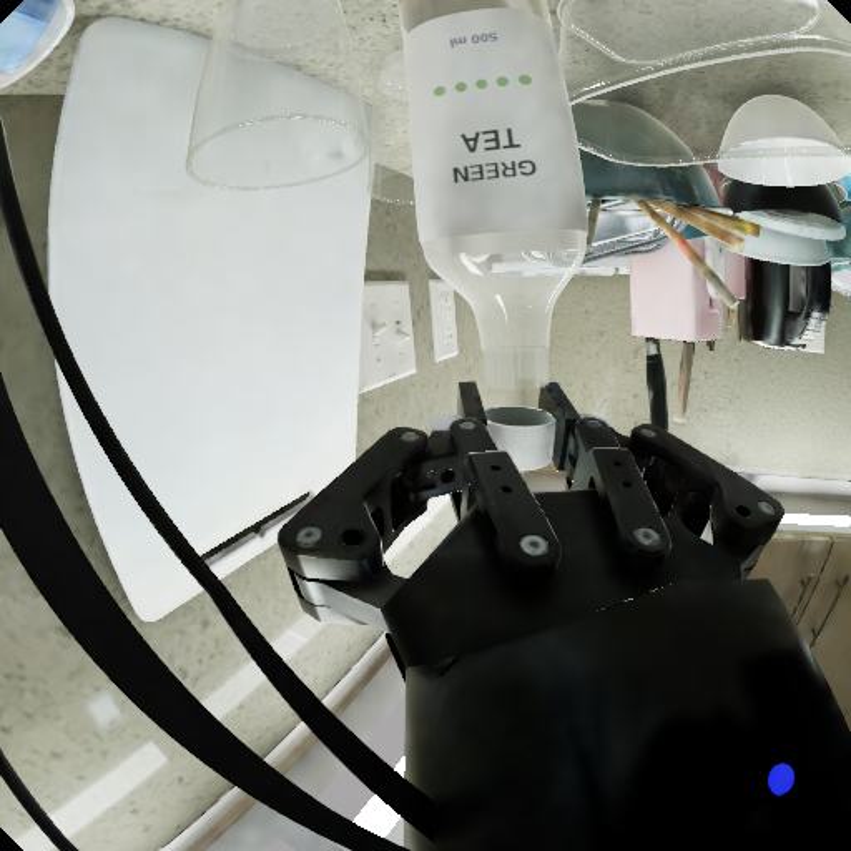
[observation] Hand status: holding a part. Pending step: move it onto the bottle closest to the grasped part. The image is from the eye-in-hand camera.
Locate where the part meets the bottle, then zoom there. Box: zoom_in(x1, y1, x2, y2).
zoom_in(440, 330, 610, 500)
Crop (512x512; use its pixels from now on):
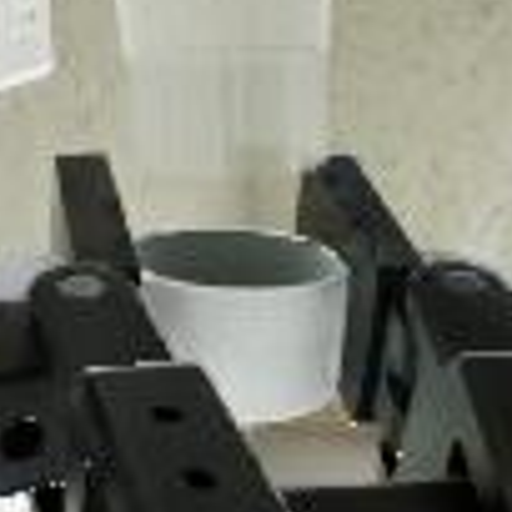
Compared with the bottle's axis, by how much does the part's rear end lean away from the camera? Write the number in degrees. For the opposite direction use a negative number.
0
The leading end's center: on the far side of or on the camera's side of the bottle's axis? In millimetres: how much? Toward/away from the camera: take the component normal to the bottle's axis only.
Unclear from this view: somewhere between 15.0 mm to the camera's side and 1.0 mm to the camera's side. A closer look or another angle would help.
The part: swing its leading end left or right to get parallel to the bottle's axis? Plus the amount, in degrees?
left, 4 degrees
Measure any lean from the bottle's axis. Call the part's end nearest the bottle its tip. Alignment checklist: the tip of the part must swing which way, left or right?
left
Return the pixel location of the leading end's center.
[231, 256]
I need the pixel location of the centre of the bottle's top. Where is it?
[229, 160]
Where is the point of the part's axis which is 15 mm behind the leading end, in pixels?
[223, 367]
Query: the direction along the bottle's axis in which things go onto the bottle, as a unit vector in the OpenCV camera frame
[-0.08, -0.95, -0.29]
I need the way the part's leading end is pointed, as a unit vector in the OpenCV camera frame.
[-0.01, -0.95, -0.31]
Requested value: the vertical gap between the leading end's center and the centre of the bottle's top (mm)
11.1 mm
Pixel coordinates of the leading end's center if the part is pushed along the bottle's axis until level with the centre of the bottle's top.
[229, 170]
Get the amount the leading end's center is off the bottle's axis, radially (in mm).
6.5 mm
